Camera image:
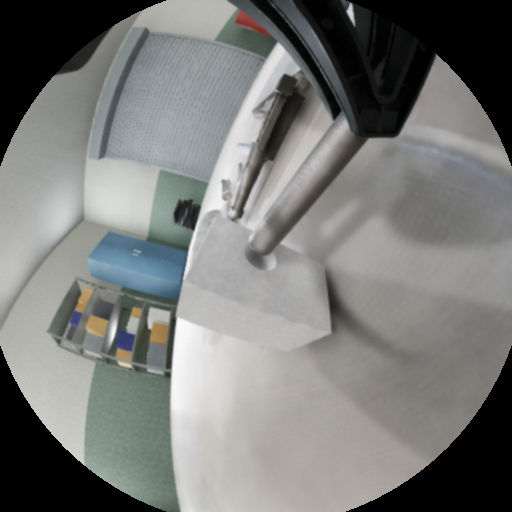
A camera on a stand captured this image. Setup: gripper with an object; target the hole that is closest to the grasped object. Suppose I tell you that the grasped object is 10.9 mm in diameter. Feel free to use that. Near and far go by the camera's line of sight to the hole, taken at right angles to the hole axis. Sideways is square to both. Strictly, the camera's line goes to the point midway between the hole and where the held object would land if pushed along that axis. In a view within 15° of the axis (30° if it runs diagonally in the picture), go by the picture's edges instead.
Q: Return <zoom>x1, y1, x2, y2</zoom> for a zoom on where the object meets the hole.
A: <zoom>160, 150, 300, 290</zoom>
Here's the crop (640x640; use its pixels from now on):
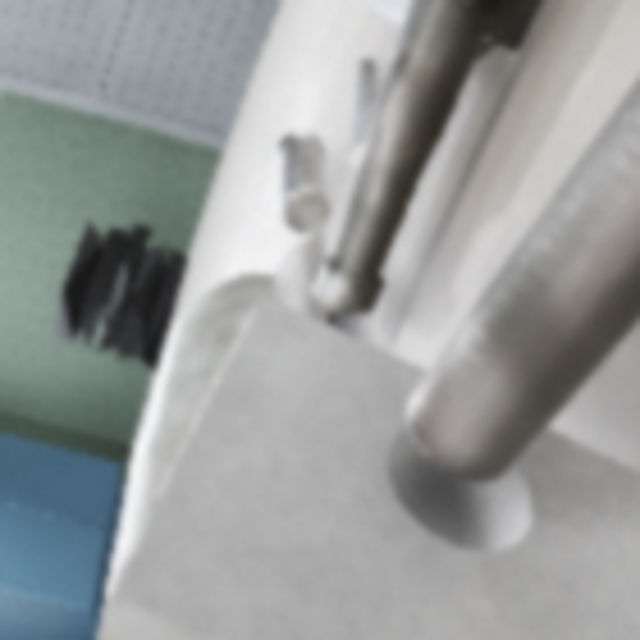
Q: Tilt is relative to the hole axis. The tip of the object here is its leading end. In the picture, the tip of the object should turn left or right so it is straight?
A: right
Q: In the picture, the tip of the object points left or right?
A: left
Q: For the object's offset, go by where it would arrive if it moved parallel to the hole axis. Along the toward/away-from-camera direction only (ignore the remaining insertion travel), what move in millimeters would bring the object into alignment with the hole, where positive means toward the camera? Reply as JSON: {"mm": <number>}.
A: {"mm": -2}
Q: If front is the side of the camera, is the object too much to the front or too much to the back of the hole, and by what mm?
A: Too much to the front, 2 mm.
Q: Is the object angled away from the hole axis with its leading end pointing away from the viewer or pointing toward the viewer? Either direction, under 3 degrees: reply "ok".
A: ok
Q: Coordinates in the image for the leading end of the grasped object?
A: (457, 437)
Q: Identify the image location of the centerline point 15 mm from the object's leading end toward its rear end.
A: (549, 319)
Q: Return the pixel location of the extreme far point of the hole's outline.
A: (490, 441)
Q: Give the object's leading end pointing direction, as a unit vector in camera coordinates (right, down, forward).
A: [-0.47, 0.59, 0.66]
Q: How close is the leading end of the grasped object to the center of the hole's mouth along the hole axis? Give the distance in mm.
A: 6 mm
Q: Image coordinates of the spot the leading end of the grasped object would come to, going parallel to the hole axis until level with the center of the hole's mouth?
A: (430, 475)
